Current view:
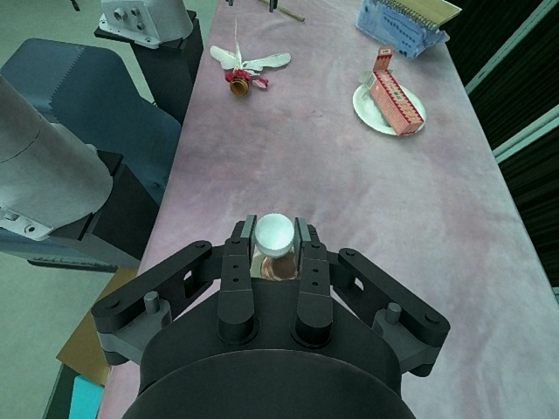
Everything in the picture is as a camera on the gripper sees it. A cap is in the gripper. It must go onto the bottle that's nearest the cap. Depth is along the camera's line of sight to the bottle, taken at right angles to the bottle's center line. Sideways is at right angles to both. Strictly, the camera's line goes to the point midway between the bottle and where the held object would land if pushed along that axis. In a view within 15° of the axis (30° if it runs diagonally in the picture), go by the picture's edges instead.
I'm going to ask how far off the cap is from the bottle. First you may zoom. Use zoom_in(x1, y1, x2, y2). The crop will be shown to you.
zoom_in(210, 200, 320, 310)
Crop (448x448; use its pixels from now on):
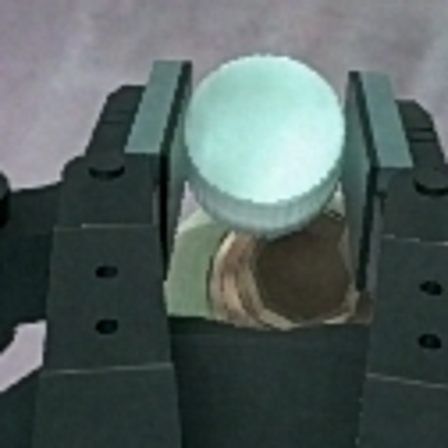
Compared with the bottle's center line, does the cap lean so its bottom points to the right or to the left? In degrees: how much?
Right, 5 deg
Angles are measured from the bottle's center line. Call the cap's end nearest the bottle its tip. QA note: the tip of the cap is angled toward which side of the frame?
Right
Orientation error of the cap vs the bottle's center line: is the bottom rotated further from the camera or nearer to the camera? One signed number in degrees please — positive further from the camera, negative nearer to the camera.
-2
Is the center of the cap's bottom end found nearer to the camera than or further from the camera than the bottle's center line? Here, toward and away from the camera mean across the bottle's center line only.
Further
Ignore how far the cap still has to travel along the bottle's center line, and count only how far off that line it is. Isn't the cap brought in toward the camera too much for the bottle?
No
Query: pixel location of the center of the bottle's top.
x=308, y=265
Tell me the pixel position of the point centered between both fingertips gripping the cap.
x=267, y=129
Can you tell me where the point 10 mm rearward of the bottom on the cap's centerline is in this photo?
x=264, y=140
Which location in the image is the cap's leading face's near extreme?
x=233, y=232
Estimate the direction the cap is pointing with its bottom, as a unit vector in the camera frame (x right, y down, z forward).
[-0.03, 0.49, 0.87]
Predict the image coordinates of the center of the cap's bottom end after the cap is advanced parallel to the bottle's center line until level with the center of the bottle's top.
x=256, y=186
